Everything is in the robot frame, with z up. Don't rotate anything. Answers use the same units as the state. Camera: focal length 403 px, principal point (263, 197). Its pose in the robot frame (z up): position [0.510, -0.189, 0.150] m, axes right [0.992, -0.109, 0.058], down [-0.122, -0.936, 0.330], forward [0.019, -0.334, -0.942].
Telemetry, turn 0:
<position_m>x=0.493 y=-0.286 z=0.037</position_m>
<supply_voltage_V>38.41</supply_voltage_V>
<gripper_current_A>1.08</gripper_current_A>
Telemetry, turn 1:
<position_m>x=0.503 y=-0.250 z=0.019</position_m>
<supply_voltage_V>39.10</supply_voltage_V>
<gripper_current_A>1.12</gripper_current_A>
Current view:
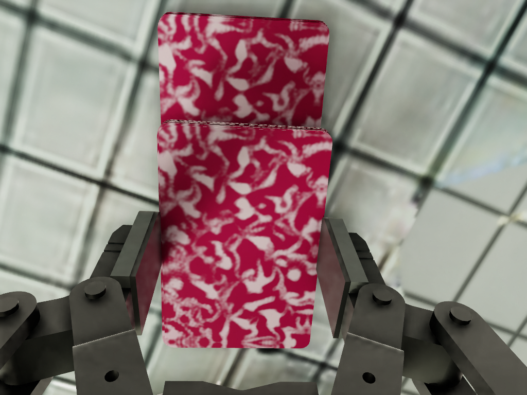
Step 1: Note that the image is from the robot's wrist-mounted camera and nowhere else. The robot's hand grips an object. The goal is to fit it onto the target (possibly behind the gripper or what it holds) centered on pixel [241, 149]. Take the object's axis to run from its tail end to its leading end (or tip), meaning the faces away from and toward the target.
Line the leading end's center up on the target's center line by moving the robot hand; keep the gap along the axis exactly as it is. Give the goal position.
x=0.507 y=-0.217 z=0.019

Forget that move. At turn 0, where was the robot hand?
x=0.493 y=-0.286 z=0.037
